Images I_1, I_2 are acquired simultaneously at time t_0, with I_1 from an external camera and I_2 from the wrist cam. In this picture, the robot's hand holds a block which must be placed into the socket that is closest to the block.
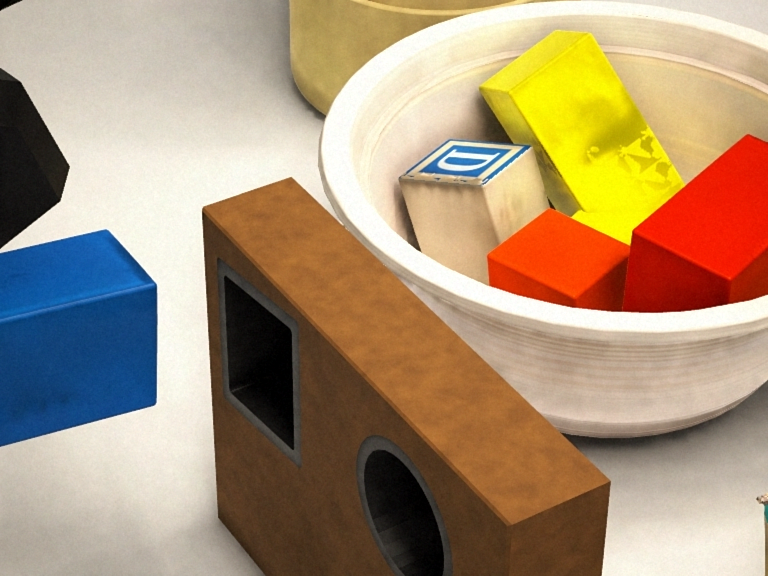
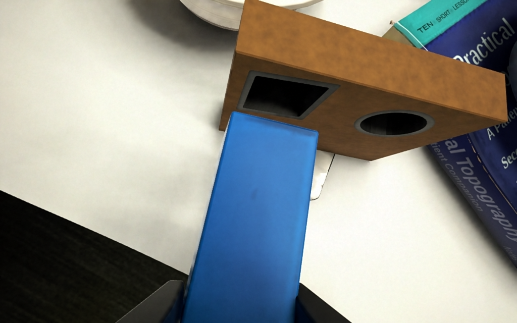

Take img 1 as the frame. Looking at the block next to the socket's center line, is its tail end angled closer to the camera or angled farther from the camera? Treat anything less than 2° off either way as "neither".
neither
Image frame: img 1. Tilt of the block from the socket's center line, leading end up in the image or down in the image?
Down
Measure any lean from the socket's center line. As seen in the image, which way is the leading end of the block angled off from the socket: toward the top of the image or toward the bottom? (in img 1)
bottom
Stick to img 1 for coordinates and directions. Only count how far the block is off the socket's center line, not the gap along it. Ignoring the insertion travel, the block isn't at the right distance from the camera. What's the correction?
Move it farther from the camera.
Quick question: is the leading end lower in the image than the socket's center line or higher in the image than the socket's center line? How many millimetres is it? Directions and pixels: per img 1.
19.1 mm higher
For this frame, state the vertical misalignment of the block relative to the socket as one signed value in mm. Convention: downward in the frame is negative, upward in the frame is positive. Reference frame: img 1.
+19.1 mm
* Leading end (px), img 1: (135, 315)
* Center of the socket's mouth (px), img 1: (259, 362)
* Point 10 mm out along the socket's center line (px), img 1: (219, 377)
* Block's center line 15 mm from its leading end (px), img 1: (70, 331)
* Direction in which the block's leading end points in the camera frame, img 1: [0.88, -0.22, 0.42]
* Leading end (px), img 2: (263, 135)
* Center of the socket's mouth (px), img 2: (280, 99)
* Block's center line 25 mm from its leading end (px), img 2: (250, 200)
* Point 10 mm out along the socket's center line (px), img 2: (277, 118)
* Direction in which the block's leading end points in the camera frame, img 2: [0.19, -0.94, 0.29]
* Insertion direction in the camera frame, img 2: [0.14, -0.97, 0.21]
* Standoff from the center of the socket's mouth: 25.3 mm
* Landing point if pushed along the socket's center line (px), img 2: (272, 76)
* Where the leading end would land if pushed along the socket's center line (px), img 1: (237, 279)
